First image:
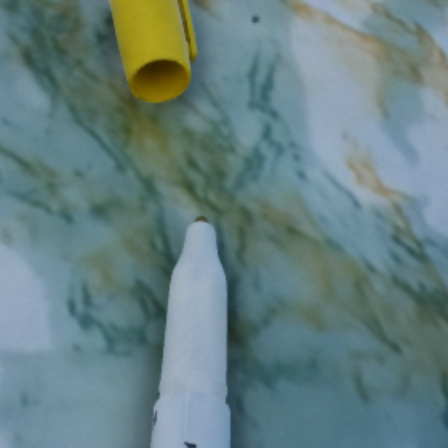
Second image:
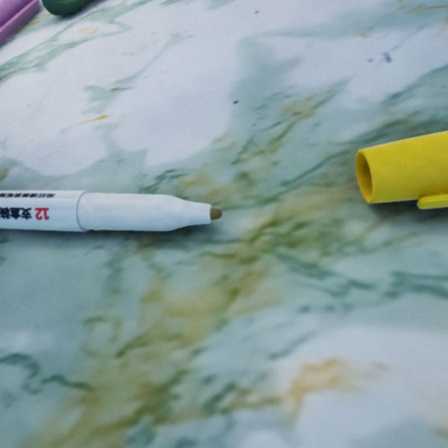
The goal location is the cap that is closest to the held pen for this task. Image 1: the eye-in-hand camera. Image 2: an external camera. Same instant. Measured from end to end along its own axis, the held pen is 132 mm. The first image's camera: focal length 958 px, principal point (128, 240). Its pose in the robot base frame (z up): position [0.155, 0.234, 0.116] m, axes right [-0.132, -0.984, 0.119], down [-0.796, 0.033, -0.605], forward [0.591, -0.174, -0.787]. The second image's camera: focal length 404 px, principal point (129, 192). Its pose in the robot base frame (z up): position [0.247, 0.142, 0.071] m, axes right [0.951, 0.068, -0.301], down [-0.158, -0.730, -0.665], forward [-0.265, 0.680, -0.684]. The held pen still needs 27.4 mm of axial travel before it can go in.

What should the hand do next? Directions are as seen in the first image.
Swing the held pen's rear end 12° right and 4° farther from the camera, pivoting on its leading end. Shift the held pen 2 mm left and 3 mm closer to the camera. Then guide it straight in.
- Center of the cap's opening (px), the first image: (160, 81)
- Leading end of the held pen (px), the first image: (201, 216)
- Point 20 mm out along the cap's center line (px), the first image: (179, 172)
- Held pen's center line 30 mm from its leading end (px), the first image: (192, 391)
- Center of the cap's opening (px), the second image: (363, 176)
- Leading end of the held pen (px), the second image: (222, 214)
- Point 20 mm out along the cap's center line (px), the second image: (256, 193)
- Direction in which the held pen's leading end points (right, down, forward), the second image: [0.91, 0.00, -0.41]
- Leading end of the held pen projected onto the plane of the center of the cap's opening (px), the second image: (367, 192)
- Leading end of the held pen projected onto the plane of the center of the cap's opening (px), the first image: (173, 89)
